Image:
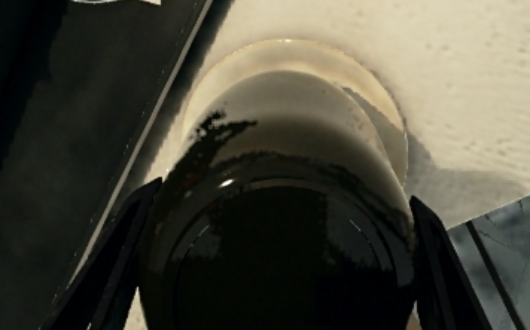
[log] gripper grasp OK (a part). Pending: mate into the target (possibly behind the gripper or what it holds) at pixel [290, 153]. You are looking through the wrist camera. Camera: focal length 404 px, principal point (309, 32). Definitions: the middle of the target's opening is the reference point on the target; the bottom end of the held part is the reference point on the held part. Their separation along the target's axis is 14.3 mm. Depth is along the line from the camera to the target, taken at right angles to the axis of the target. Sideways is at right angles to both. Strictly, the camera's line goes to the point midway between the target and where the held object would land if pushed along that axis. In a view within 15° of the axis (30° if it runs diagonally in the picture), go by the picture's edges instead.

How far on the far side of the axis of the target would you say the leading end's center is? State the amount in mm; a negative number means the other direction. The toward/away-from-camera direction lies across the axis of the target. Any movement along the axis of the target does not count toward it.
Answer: -1.0

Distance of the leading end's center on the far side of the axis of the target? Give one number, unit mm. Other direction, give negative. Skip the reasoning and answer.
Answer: -1.0

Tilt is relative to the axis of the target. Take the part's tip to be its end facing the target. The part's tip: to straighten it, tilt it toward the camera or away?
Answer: Toward, by 9.4°.

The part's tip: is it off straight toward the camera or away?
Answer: Away, by 9.4°.

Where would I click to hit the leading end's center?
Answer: (283, 163)

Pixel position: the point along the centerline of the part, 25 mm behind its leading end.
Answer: (282, 185)

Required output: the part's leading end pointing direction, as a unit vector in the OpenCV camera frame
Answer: [-0.06, -0.03, 1.00]

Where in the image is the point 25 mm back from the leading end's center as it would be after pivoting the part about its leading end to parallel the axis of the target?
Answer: (270, 190)

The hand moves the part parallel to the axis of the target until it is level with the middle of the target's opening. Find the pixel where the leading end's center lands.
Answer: (289, 150)

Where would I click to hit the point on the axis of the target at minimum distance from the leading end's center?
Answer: (284, 165)
